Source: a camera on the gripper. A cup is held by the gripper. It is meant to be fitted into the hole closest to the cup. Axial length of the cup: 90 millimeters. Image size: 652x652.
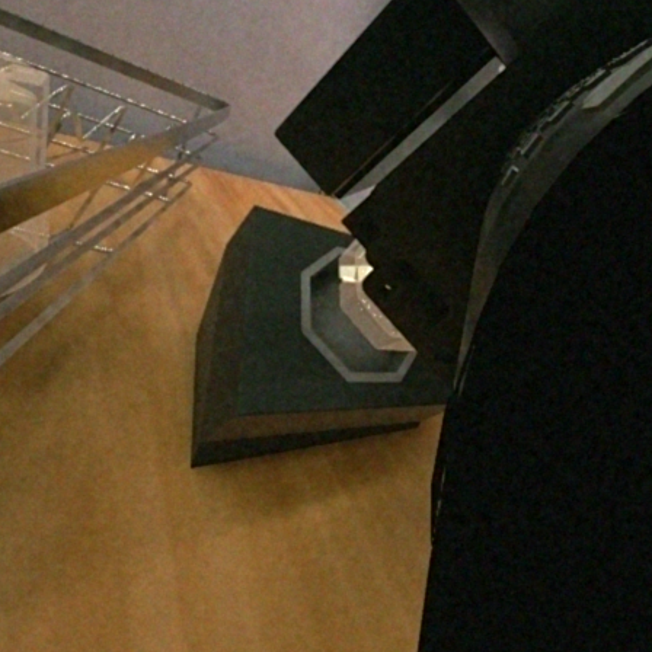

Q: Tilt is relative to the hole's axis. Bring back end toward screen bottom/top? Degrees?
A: Toward screen top, 2.9°
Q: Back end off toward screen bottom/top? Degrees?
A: Toward screen bottom, 2.9°
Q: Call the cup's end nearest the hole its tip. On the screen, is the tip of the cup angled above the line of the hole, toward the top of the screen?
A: Yes
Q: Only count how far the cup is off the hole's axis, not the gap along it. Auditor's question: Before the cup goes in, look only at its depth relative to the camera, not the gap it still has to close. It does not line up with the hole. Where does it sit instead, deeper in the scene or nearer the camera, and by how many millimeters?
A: Deeper in the scene, 5.1 mm
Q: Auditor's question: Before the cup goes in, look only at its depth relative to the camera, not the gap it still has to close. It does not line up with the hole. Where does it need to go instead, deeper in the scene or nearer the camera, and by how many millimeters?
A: Nearer the camera, 5.1 mm
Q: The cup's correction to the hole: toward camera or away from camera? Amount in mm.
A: Toward camera, 5.1 mm.
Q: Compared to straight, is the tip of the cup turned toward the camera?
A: No
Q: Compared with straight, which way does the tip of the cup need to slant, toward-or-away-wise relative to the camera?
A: Toward the camera
